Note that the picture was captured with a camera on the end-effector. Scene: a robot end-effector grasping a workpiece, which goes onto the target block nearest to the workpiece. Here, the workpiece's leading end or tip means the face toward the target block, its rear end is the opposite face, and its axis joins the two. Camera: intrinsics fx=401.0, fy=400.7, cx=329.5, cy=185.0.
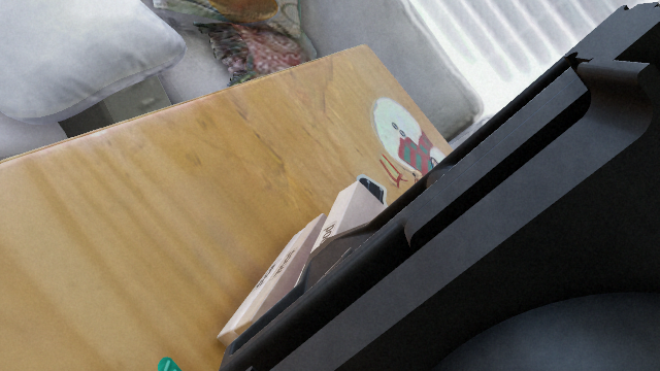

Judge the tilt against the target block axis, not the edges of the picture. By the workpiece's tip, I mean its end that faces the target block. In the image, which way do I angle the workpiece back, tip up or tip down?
Tip down
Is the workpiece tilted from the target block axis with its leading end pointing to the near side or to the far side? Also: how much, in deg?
far side, 1°
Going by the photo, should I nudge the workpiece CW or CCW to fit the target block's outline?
Nudge it 7° CW.
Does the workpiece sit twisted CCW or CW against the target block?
It sits twisted 7° CCW.
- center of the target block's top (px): [310, 275]
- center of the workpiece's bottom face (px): [332, 263]
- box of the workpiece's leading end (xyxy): [277, 192, 371, 357]
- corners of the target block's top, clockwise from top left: [323, 211], [355, 243], [294, 362], [248, 320]
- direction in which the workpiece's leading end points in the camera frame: [-0.64, 0.44, 0.63]
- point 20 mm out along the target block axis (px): [338, 259]
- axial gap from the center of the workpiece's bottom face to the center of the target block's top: 16.2 mm
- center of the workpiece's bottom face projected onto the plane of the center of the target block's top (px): [311, 276]
